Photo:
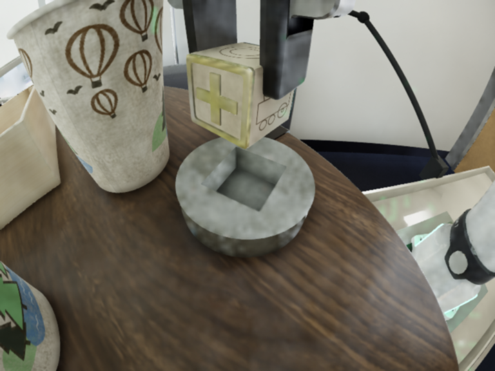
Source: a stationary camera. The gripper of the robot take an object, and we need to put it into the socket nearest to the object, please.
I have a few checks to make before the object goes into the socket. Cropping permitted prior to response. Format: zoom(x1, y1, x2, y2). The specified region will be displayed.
zoom(100, 20, 370, 290)
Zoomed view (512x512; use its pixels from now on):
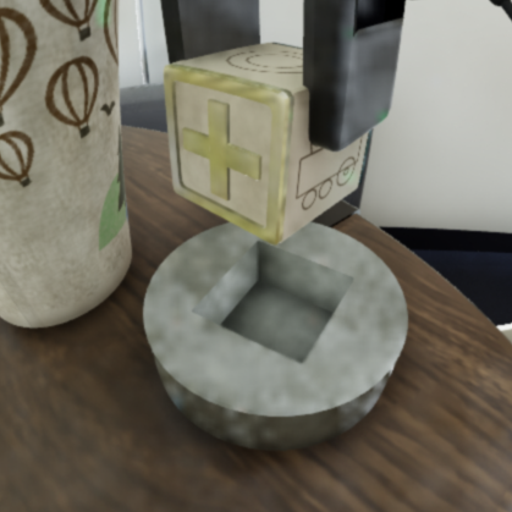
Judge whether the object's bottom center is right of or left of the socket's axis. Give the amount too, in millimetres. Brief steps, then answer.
Bottom at (269, 188), socket at (276, 293)
Gap along the axis ≈ 31.8 mm
Pushed straight in, it lands at (266, 288)
Its miss has a component of 10.9 px left
Scale that way ≈ 3.68 px/mm
Offset = 10.9 / 3.68 = 3.0 mm
So: left, 3.0 mm
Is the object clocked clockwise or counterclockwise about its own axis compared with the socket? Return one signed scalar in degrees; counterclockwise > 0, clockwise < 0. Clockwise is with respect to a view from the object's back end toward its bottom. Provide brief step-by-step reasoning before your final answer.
Across its bottom, its midline runs from (222, 167) to (324, 214)
Matched to the socket, that would run from (215, 171) to (330, 208)
So it's rolled about 10° clockwise
So: -10
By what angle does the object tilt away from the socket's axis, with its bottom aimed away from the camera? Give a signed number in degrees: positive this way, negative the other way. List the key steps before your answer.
Bottom at (269, 188)
20 mm back along its center line: (274, 103)
If it were straight, that would be at (272, 103)
The difference has a component of 0.1 px away from the camera
At about 1.62 px/mm, that's 0.1 / 1.62 = 0.1 mm
Its back end leans asin(0.1 / 20) = 0° that way
So: 0
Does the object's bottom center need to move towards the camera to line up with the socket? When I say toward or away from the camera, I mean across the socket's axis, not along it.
yes
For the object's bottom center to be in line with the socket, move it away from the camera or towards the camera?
towards
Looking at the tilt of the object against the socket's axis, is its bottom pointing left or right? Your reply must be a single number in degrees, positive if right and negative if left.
-1
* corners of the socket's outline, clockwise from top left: (257, 240), (354, 278), (302, 364), (190, 311)
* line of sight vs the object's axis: 59°
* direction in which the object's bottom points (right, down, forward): [-0.06, 0.66, 0.75]
